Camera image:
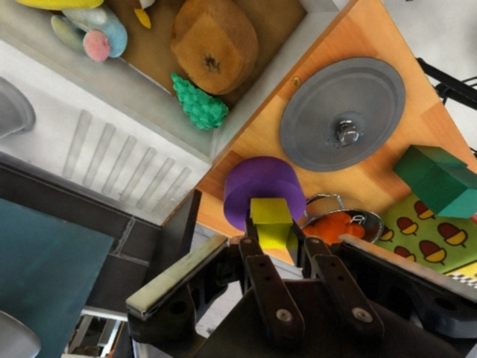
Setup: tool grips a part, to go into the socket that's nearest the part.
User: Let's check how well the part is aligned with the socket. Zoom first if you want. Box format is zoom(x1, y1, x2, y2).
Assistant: zoom(210, 160, 310, 260)
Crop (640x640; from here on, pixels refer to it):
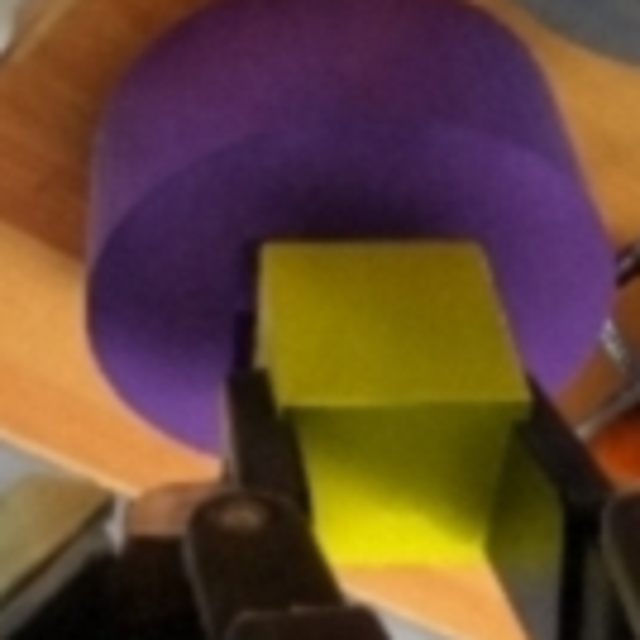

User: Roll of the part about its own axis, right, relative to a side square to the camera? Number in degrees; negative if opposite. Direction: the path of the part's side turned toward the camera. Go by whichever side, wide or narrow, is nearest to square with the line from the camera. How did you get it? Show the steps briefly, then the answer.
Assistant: Across its leading end, its midline runs from (257, 323) to (464, 322)
Square to the camera, that would run from (258, 341) to (464, 304)
So it's rolled about 13° right
Answer: 13

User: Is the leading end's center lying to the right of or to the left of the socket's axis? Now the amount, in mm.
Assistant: right, 1.7 mm

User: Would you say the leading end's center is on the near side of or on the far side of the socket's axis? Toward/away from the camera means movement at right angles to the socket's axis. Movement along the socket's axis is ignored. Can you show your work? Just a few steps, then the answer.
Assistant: Leading end at (361, 323), socket at (348, 322)
Gap along the axis ≈ 6.0 mm
Pushed straight in, it lands at (355, 291)
Its miss has a component of 29.4 px to the near side
Scale that way ≈ 4.66 px/mm
Offset = 29.4 / 4.66 = 6.3 mm
Answer: near side

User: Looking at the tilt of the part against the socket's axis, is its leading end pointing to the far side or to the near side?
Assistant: far side

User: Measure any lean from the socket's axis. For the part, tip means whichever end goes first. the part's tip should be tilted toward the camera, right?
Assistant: yes
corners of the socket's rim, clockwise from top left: (241, 238), (481, 240), (443, 396), (229, 395)
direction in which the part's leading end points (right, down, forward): [-0.02, -0.57, 0.82]
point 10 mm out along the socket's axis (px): (356, 376)
